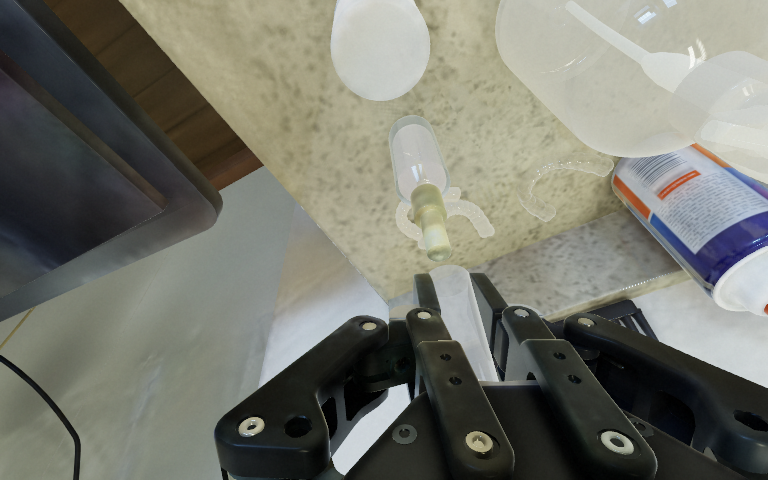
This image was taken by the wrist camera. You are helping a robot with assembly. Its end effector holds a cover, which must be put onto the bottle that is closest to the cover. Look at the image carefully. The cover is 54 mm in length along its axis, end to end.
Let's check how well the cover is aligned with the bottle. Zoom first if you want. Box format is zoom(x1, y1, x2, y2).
zoom(360, 210, 510, 360)
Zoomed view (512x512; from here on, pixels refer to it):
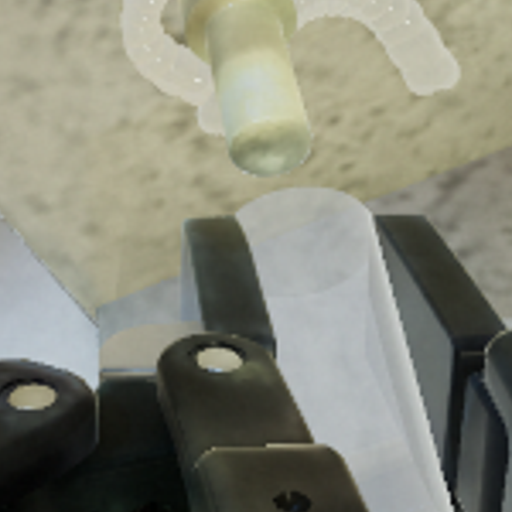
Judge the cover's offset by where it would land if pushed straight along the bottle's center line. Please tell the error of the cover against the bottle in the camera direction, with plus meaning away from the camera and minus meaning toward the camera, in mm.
+2.4 mm
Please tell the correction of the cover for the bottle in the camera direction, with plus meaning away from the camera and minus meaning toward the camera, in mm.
-2.4 mm
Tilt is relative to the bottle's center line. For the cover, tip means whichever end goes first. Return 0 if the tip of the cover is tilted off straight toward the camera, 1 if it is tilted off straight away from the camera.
1
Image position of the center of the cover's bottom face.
(296, 243)
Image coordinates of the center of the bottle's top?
(271, 150)
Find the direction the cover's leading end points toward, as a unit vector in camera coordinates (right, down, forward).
[-0.02, -0.63, 0.78]
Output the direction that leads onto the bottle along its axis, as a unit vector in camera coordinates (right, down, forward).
[-0.05, -0.66, 0.75]
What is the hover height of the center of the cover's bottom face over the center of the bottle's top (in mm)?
15.9
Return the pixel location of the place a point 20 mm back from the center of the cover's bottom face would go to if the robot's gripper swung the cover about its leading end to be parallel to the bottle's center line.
(326, 365)
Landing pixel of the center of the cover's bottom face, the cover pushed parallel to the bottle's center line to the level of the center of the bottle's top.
(277, 161)
